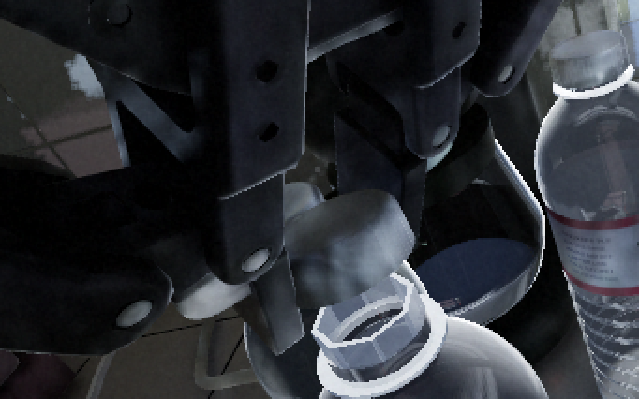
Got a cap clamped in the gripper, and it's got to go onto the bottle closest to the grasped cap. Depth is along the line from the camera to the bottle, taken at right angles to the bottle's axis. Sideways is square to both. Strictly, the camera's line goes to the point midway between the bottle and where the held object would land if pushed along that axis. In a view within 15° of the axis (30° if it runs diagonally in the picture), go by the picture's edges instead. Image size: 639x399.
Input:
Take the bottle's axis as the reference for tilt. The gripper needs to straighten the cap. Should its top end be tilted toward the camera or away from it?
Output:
toward
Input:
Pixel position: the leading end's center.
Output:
(351, 265)
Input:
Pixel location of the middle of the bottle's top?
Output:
(362, 307)
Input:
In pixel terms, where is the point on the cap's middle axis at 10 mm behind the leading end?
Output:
(330, 227)
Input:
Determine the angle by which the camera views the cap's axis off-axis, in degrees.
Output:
66
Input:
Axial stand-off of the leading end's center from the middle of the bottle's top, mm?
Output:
10.8 mm
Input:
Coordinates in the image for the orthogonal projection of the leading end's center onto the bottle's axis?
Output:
(342, 270)
